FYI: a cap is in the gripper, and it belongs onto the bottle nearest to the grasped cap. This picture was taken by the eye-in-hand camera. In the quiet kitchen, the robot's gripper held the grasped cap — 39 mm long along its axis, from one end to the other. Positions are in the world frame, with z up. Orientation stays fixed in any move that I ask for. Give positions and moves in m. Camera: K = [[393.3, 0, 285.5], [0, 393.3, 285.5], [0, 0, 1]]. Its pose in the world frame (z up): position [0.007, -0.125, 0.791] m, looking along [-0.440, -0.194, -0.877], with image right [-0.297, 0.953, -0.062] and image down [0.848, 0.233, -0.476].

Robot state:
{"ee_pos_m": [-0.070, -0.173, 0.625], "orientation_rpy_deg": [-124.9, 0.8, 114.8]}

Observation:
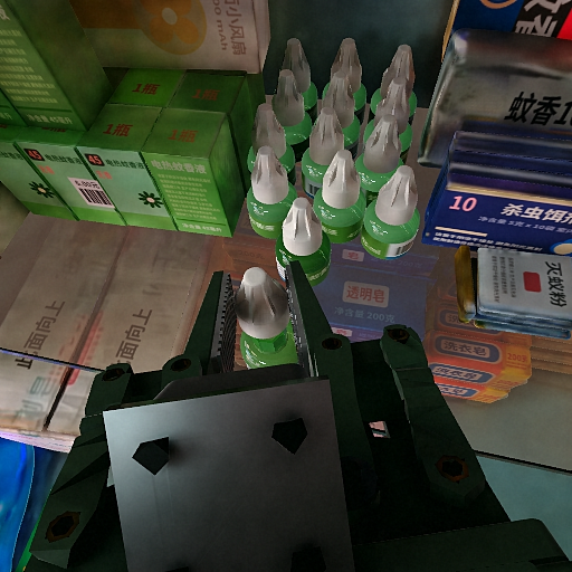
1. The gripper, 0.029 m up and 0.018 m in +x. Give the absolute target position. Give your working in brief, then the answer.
Now at [-0.070, -0.173, 0.625]
Move by [0.018, 0.000, 0.029]
x: -0.070 + 0.018 = -0.052
y: -0.173 + 0.000 = -0.173
z: 0.625 + 0.029 = 0.654
=> [-0.052, -0.173, 0.654]
